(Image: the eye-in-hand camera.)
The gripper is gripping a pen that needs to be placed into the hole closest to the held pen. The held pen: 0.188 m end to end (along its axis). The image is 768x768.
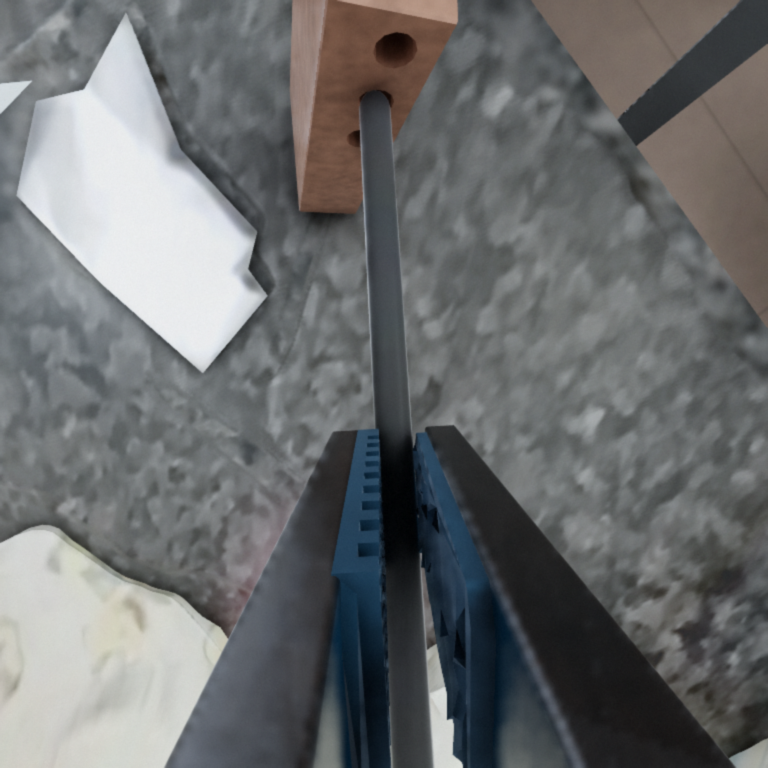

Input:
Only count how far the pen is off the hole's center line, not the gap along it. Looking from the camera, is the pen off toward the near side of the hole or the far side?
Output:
Near side

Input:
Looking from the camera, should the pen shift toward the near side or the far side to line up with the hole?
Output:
Far side

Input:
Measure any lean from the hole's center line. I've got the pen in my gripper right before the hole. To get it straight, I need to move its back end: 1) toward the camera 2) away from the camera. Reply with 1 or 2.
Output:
2
